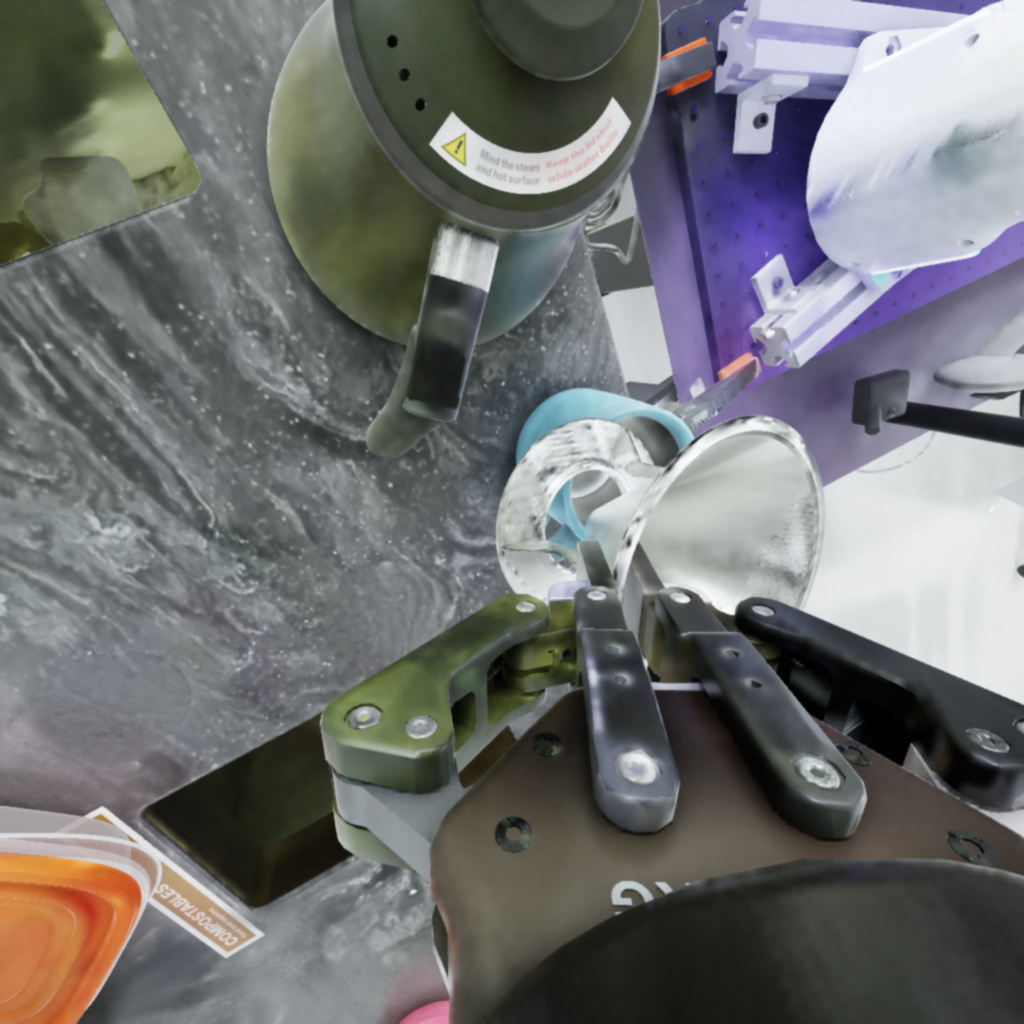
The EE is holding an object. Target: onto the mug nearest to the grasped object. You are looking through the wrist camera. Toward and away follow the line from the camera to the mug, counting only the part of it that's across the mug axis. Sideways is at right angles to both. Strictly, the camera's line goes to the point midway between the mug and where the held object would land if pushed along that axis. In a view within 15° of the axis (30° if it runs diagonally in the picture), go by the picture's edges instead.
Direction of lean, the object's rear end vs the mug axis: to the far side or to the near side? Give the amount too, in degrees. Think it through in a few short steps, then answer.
If it were straight, the object would be seen about 33° from end-on
It's seen about 41° from end-on
Its rear end leans 41 - 33 = 8° to the far side, so its leading end points to the near side
Final answer: far side, 8°

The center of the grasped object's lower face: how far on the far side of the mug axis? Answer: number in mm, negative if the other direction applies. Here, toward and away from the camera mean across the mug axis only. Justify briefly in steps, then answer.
Leading end at (584, 519), mug at (635, 484)
Gap along the axis ≈ 16.2 mm
Pushed straight on, it lands at (570, 509)
Its miss has a component of 40.3 px to the near side
Scale that way ≈ 1.62 px/mm
Offset = 40.3 / 1.62 = 24.9 mm
Final answer: -24.9

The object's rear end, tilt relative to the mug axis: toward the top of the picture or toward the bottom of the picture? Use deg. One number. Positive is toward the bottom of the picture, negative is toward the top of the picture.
-10
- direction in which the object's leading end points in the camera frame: [-0.50, -0.23, 0.84]
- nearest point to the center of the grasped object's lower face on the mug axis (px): (652, 493)
